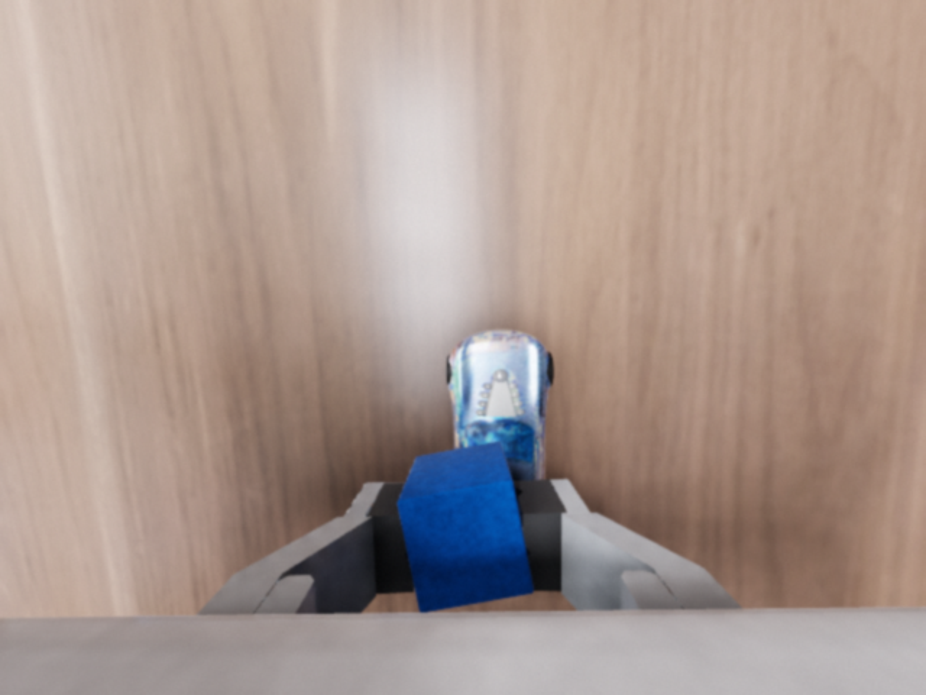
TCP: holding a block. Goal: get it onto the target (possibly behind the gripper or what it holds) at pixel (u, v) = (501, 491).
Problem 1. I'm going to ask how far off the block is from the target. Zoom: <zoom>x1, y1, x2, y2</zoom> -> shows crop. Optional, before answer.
<zoom>370, 380, 570, 580</zoom>
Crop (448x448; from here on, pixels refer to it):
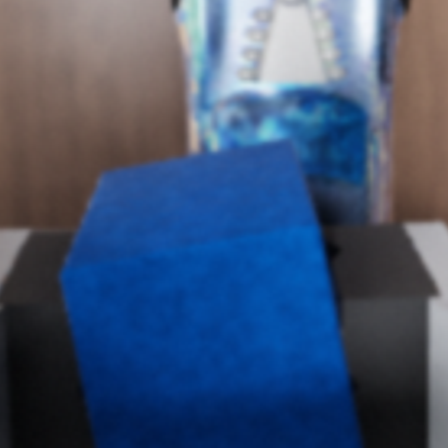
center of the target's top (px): [294, 250]
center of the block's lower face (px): [214, 245]
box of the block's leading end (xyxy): [101, 135, 327, 354]
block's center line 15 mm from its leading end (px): [214, 314]
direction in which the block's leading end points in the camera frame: [0.01, -0.04, 1.00]
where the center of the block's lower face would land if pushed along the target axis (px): [215, 236]
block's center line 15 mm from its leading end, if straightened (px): [206, 323]
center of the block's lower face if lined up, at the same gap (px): [295, 260]
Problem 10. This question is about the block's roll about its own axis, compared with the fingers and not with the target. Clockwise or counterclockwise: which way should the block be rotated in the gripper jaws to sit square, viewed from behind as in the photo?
Clockwise
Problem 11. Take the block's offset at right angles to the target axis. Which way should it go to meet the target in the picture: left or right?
Right
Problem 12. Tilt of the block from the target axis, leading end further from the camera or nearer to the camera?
further
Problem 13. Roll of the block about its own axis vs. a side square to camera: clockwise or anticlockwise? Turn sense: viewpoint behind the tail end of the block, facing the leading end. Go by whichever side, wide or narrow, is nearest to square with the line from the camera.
anticlockwise
